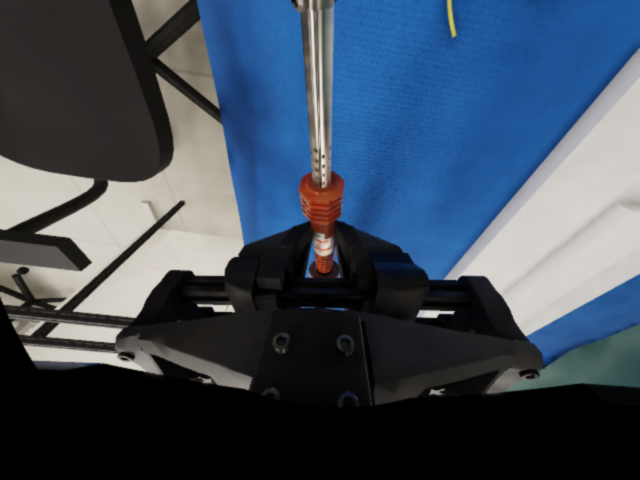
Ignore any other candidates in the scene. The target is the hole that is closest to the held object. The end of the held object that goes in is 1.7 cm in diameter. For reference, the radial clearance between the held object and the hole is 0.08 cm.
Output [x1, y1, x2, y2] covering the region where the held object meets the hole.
[270, 200, 370, 300]
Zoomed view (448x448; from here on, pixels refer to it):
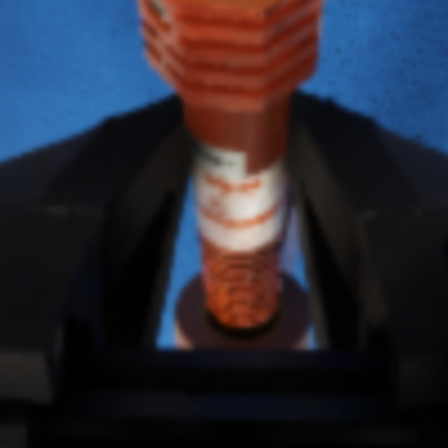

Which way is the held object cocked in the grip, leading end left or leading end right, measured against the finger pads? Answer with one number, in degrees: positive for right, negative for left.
0

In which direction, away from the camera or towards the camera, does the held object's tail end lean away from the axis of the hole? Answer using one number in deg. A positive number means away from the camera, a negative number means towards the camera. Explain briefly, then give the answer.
If it were straight, the held object would be seen about 42° from end-on
It's seen about 25° from end-on
Its tail end leans 42 - 25 = 17° towards the camera, so its leading end points away from the camera
=> -17

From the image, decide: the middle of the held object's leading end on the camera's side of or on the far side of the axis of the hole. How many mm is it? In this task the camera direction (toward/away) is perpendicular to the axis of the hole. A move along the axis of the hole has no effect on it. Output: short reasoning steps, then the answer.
Leading end at (242, 294), hole at (242, 308)
Gap along the axis ≈ 4.3 mm
Pushed straight in, it lands at (243, 306)
Its miss has a component of 2.0 px away from the camera
Scale that way ≈ 3.27 px/mm
Offset = 2.0 / 3.27 = 0.6 mm
=> 0.6 mm to the far side

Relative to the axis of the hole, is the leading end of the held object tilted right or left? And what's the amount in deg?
1° right

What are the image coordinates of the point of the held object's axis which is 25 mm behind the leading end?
(241, 244)

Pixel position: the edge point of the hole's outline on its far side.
(242, 279)

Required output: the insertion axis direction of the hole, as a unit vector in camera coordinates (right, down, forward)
[0.02, 0.76, 0.65]

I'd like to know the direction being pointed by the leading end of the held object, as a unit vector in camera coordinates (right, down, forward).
[0.03, 0.53, 0.85]

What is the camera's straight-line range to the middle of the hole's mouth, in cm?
21.3 cm

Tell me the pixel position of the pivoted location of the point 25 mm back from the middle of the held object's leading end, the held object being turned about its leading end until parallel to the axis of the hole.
(242, 215)
